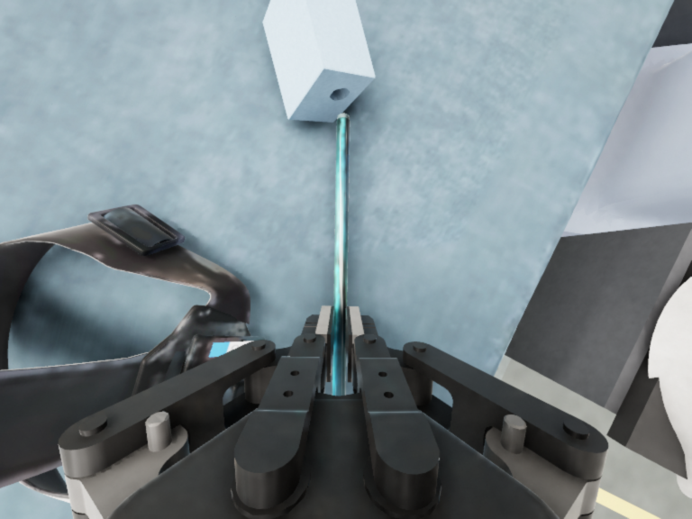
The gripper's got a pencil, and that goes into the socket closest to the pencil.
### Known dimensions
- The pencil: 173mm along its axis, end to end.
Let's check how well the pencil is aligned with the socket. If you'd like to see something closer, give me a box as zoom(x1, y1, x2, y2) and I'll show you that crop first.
zoom(280, 80, 380, 180)
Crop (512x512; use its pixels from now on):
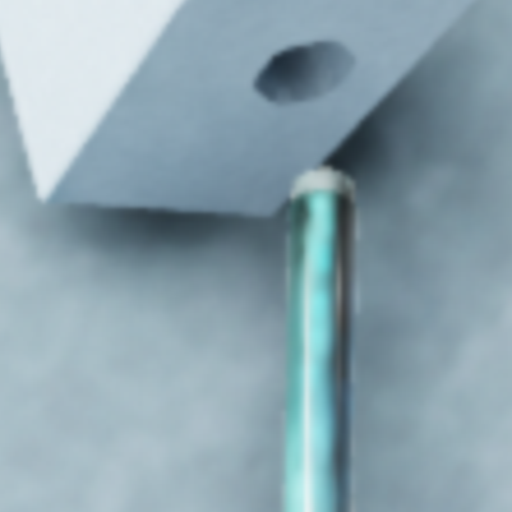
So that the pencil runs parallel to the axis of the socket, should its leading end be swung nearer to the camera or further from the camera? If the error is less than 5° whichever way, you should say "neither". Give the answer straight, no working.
neither
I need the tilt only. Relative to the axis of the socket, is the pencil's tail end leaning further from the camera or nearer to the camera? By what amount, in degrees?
3° nearer
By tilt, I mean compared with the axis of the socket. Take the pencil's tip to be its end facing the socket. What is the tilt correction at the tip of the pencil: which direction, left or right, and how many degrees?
Left, 15°
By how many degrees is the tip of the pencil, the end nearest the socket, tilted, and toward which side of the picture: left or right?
15° to the right
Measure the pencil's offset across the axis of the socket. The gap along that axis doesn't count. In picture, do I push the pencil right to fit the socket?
Yes
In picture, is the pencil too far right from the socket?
No
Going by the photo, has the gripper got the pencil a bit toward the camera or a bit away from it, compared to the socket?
A bit away from the camera, 5.6 mm.
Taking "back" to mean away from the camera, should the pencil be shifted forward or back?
forward
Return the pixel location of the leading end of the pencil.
(323, 180)
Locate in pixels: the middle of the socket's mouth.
(304, 73)
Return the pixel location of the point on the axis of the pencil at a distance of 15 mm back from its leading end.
(321, 318)
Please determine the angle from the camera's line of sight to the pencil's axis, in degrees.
63
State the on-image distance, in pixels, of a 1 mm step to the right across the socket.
9.7
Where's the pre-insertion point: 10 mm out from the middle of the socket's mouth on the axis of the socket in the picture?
(329, 166)
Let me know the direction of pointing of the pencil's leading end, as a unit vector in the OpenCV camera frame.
[0.02, -1.00, 0.01]
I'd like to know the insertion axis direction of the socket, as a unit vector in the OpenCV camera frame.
[-0.25, -0.97, 0.00]
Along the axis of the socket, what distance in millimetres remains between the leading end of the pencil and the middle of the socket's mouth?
8.5 mm
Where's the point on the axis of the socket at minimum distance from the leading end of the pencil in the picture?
(325, 152)
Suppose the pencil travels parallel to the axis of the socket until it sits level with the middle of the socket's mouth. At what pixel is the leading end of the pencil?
(303, 103)
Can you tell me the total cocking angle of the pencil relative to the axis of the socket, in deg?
16
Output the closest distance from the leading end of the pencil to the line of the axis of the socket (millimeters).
5.7
